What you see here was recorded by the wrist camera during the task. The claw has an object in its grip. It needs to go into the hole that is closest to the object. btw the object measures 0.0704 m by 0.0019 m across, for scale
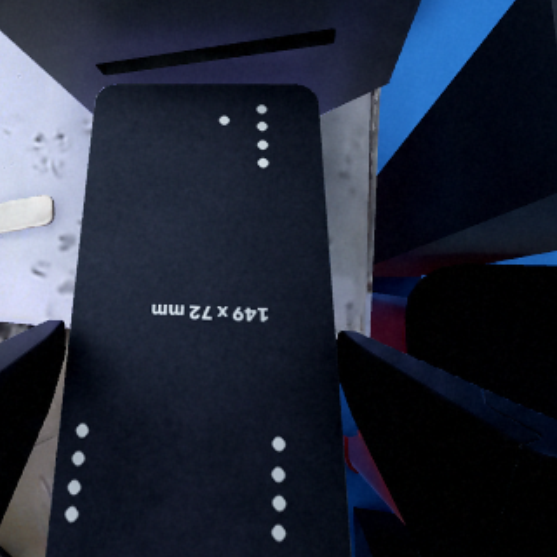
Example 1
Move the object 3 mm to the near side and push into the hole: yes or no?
No. Swing the object's tail end 7° to the far side, pivoting on its leading end. Twist it 14° counterclockwise, as seen from its tail end. Then make that move, and push it straight in.

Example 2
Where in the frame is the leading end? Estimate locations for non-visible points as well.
(205,85)

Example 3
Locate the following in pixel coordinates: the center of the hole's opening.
(207,54)

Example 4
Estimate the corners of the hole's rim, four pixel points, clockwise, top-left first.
(94,64), (336,27), (334,43), (104,75)

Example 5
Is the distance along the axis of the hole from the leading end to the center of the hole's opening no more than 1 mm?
No

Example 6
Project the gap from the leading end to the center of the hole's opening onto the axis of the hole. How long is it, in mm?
9 mm

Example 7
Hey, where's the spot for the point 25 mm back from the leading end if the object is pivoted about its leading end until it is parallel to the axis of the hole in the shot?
(203,159)

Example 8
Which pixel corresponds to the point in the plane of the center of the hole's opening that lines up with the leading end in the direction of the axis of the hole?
(205,59)

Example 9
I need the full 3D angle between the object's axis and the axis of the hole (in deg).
7
